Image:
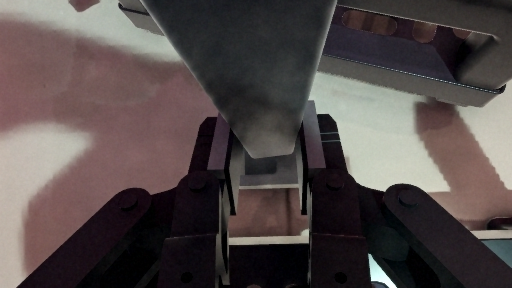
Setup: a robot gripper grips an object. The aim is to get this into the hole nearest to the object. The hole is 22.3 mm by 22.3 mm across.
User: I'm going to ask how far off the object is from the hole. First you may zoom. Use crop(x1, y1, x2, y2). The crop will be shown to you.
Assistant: crop(190, 60, 340, 210)
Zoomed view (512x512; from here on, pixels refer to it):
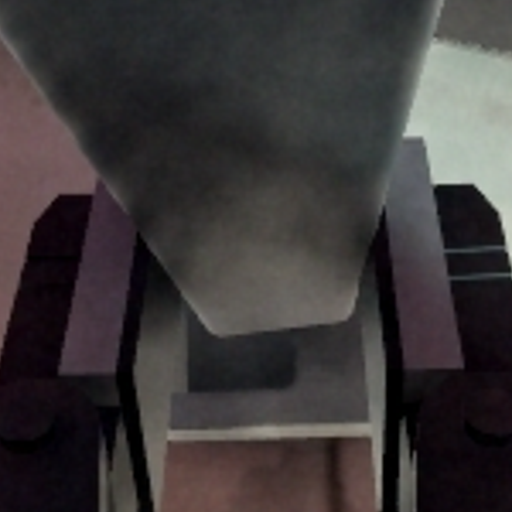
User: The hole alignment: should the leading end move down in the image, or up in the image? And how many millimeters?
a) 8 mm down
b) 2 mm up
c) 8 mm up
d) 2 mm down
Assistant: a
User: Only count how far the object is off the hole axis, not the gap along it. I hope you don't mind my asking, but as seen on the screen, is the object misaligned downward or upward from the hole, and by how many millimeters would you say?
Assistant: Upward, 8 mm
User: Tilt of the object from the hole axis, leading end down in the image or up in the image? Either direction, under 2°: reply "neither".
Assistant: neither
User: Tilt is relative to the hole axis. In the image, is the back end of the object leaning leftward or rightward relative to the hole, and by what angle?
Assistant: Rightward, 5°
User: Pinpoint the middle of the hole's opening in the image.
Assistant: x=220, y=318
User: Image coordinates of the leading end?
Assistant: x=272, y=256
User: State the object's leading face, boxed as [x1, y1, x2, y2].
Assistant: [190, 175, 355, 338]
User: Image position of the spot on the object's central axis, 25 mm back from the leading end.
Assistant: x=266, y=223
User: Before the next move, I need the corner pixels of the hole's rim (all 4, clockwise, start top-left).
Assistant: x=147, y=249, x=291, y=242, x=296, y=389, x=150, y=394
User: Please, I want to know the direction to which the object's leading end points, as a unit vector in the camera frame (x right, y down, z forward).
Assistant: [0.06, 0.14, 0.99]
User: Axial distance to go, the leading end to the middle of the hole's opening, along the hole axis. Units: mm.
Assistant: Unclear when looking along the axis: probably 0 to 20 mm. A side view would help.
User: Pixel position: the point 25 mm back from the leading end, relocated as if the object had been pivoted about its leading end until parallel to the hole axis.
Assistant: x=247, y=222
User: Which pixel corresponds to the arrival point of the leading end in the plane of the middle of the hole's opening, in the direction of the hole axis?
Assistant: x=279, y=266
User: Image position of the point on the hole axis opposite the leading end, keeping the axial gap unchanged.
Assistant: x=210, y=310
